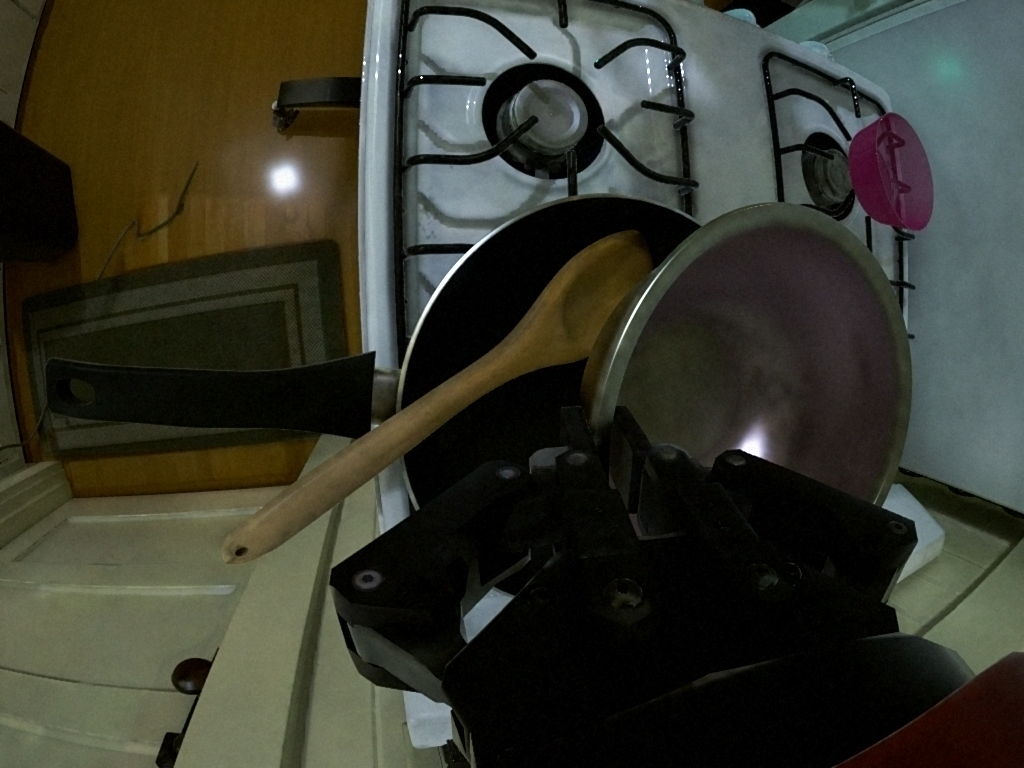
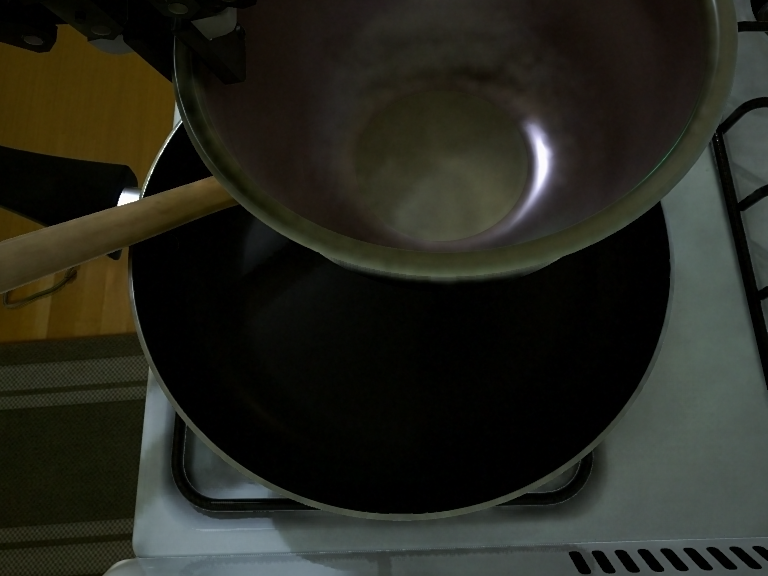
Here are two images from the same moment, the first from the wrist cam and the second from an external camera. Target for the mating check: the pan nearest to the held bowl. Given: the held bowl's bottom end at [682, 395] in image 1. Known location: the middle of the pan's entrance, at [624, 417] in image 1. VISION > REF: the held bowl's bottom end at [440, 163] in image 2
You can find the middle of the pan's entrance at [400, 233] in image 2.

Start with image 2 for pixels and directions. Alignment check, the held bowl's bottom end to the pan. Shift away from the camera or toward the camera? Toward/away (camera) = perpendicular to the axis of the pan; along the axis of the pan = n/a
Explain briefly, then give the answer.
Image 2: leading end at [440, 163], pan at [400, 233]
Image 1: leading end at [682, 395], pan at [624, 417]
Let g be the gap along the axis, d the offset away from image 2's camera, and s the offset to the right in image 2
s ≈ 16.1 mm
In image 2 it looks 31.5 mm out along the axis: 0.41 g + 0.91 d - 0.06 s = 31.5
In image 1 it looks 23.8 mm out along the axis: 0.51 g - 0.31 d + 0.8 s = 23.8
Solving: g = 33.8 mm, d = 20.4 mm
Answer: Toward
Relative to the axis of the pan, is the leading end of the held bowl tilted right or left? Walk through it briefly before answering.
Leading end at [440, 163]
50 mm back along its center line: [442, 93]
If it were straight, that would be at [449, 94]
The difference has a component of 7.0 px left
At about 2.67 px/mm, that's 7.0 / 2.67 = 2.6 mm
Its tail end leans asin(2.6 / 50) = 3° that way, so its leading end points right
Answer: Right
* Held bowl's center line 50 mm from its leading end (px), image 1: [737, 413]
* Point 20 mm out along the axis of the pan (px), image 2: [400, 215]
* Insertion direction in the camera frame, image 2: [0.02, 0.33, 0.94]
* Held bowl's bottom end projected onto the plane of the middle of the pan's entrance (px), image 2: [435, 198]
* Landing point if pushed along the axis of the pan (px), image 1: [651, 385]
